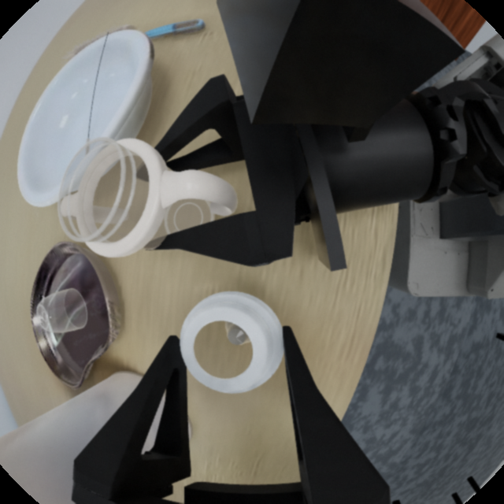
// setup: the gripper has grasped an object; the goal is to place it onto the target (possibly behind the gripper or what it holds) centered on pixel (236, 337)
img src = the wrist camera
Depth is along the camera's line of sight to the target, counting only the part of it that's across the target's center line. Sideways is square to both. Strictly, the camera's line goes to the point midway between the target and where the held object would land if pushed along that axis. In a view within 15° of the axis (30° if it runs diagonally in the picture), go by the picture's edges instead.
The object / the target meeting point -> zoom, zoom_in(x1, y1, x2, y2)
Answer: zoom_in(150, 280, 290, 420)
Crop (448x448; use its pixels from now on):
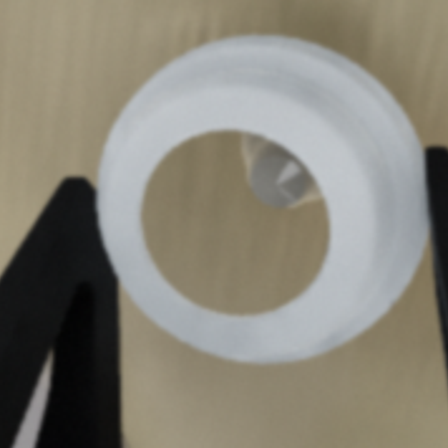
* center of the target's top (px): (276, 183)
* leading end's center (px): (264, 198)
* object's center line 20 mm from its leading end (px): (236, 222)
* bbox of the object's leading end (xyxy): [111, 36, 430, 350]
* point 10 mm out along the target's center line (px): (262, 207)
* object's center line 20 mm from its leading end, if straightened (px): (229, 255)
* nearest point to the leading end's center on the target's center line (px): (266, 200)
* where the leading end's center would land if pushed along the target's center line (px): (275, 181)
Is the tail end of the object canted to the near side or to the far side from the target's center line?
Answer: near side
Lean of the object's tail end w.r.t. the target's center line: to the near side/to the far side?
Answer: near side
